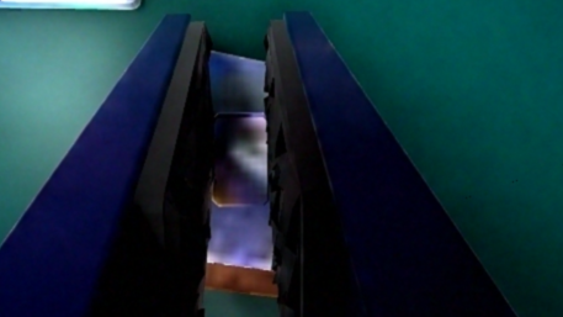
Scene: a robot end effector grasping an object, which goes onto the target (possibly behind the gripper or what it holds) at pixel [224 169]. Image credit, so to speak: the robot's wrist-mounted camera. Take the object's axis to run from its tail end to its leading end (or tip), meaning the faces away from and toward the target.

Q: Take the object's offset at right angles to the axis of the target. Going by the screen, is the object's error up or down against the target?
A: The error is up on the screen.
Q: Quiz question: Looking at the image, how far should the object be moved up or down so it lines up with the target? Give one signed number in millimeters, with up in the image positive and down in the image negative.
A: -2 mm
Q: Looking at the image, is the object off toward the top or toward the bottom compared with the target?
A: It's off toward the top of the image.
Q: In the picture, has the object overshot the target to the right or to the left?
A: It has overshot to the right.
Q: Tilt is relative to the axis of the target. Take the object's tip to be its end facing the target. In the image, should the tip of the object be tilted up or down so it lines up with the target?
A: down
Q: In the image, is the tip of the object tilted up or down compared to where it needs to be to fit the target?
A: up
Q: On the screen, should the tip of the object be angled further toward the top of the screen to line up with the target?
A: No
